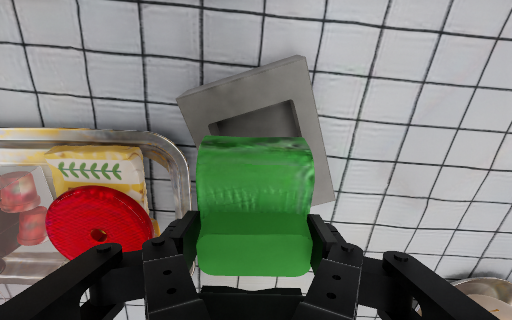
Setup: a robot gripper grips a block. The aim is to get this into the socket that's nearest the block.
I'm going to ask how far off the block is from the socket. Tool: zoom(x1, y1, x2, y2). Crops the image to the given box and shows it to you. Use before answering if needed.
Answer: zoom(160, 0, 400, 240)
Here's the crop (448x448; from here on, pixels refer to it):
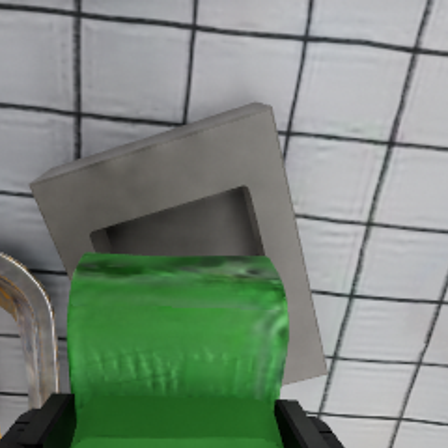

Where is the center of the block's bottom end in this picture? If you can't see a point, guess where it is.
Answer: (174, 335)

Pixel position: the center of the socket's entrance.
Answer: (189, 282)

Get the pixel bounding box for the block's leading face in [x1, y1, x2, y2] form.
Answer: [81, 251, 270, 408]

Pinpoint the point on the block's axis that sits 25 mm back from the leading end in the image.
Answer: (173, 372)

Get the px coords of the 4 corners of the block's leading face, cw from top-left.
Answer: (81, 251), (270, 255), (254, 408), (91, 405)

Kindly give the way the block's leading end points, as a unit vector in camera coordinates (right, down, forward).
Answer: [0.00, -0.40, 0.92]

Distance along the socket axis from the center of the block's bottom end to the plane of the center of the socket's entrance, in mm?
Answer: 35 mm

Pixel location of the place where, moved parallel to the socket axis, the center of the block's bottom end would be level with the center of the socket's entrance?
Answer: (174, 296)

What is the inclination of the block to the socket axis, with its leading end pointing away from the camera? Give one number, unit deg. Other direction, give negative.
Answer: 0.9

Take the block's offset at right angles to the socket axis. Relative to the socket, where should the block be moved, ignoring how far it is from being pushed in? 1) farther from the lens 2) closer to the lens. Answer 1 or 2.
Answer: 2

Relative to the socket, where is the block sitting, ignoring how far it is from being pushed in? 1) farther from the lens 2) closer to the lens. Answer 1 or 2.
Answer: 1

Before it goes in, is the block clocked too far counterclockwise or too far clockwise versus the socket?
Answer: clockwise

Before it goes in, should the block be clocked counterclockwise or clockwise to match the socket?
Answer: counterclockwise

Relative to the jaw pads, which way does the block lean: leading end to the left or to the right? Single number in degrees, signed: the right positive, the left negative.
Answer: -0.5
